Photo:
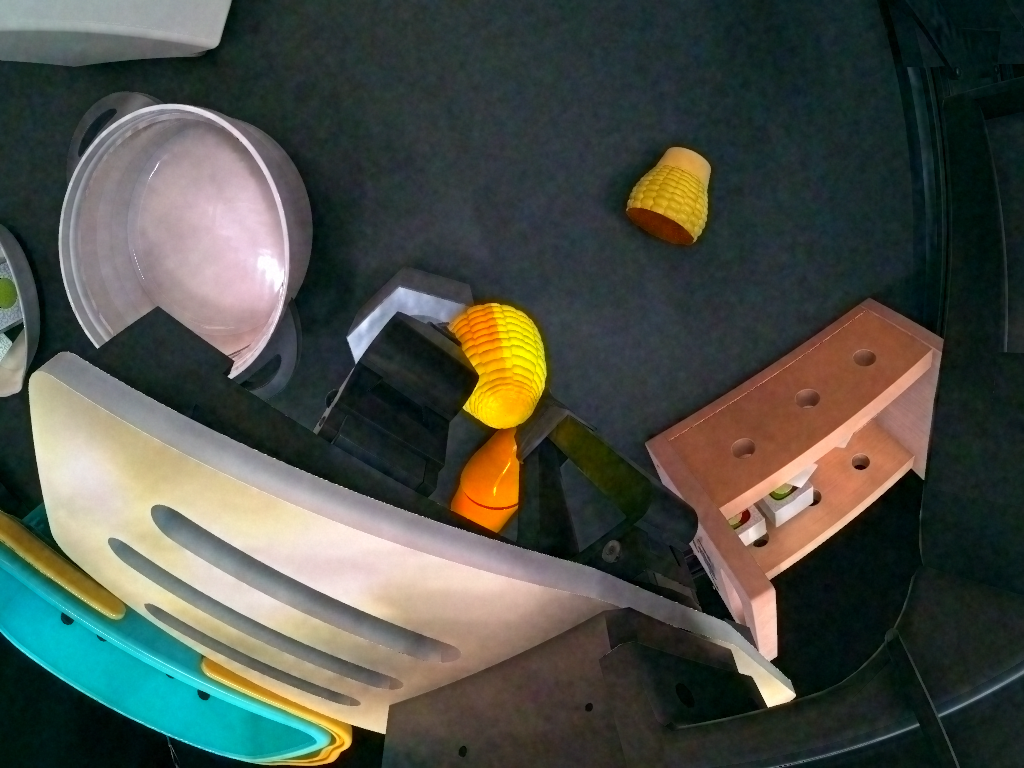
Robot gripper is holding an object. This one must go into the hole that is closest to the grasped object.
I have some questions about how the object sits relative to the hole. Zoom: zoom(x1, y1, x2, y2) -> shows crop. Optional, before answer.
zoom(350, 170, 720, 540)
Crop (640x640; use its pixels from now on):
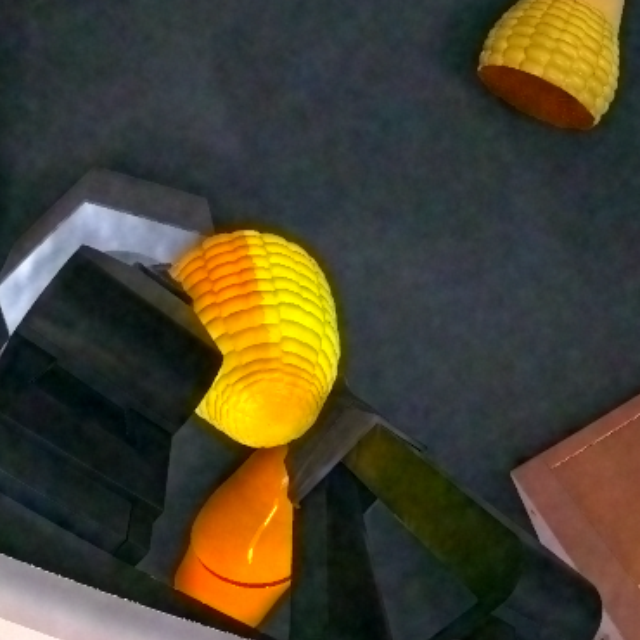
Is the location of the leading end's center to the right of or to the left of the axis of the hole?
Right
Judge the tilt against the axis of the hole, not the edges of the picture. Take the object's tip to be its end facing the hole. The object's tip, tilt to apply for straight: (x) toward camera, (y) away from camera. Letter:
y
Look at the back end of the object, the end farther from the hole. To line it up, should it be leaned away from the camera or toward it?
Toward it
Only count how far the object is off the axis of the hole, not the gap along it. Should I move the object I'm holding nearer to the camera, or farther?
I should move it farther.
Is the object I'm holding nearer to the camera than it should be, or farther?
It's nearer than it should be.
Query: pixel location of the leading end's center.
(242, 299)
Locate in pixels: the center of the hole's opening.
(118, 322)
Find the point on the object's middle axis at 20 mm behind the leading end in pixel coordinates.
(257, 356)
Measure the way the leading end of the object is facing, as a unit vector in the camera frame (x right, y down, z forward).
[-0.18, -0.63, 0.75]
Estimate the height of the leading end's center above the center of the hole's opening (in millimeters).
21.4
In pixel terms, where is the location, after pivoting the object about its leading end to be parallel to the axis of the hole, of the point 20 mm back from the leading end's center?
(254, 340)
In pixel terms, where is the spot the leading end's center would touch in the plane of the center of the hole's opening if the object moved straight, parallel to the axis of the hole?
(233, 264)
